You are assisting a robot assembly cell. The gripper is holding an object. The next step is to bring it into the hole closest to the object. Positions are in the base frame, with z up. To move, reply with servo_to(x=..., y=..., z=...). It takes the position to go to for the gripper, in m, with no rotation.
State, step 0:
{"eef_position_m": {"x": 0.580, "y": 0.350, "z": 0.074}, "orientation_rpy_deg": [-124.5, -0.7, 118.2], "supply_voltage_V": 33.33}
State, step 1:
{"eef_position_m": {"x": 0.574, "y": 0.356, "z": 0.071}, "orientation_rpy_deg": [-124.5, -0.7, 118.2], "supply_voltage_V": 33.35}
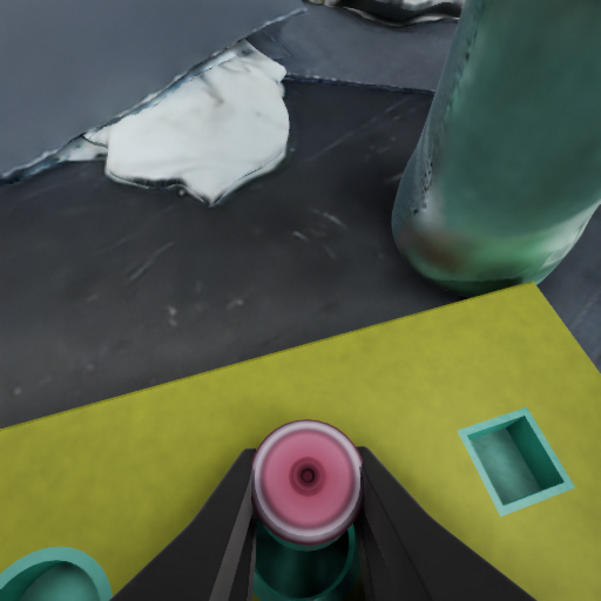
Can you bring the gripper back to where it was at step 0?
servo_to(x=0.580, y=0.350, z=0.074)
